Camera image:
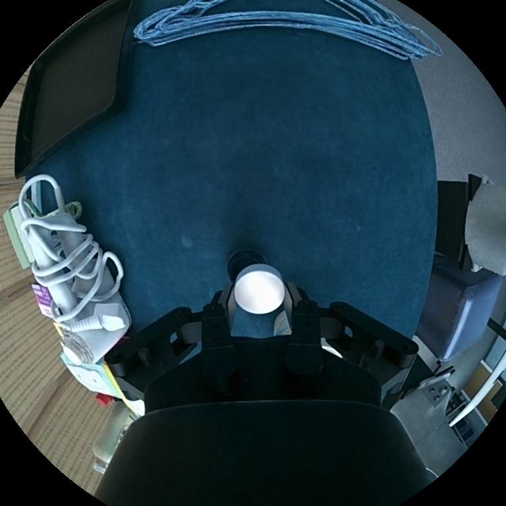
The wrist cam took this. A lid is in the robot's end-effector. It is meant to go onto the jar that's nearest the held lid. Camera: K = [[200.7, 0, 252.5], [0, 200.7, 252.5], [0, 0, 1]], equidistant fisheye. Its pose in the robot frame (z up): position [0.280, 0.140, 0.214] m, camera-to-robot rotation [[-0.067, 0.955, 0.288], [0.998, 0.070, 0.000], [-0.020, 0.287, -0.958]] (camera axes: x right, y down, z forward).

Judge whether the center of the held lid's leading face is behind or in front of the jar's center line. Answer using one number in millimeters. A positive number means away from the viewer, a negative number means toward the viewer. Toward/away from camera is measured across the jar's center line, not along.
-4.0

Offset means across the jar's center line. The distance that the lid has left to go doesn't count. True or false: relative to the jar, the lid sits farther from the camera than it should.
False

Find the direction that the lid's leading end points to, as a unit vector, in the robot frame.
[-0.07, -0.01, -1.00]

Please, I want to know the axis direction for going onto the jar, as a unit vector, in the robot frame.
[0.00, 0.00, -1.00]

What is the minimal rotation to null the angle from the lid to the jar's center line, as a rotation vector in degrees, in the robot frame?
[1, -4, 0]

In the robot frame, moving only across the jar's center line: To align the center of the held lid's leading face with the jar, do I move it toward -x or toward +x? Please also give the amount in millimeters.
4.2 mm +x

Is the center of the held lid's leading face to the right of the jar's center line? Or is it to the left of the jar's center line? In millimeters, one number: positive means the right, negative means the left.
12.1

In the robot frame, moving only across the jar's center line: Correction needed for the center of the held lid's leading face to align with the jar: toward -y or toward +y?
-y

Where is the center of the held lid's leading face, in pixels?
(259, 286)

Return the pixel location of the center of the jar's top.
(246, 273)

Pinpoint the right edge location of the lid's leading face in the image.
(283, 286)

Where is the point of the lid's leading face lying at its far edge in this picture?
(258, 305)

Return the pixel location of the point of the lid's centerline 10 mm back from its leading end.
(259, 292)

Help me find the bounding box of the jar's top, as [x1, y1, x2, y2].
[228, 256, 264, 290]

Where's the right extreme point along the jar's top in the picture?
(265, 274)

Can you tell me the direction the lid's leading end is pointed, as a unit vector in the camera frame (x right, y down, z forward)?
[0.01, -0.35, 0.94]

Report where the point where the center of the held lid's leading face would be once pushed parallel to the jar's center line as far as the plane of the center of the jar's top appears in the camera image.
(259, 270)

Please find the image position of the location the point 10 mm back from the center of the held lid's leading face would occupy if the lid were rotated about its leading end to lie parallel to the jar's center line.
(259, 291)

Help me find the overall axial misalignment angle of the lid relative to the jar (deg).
4
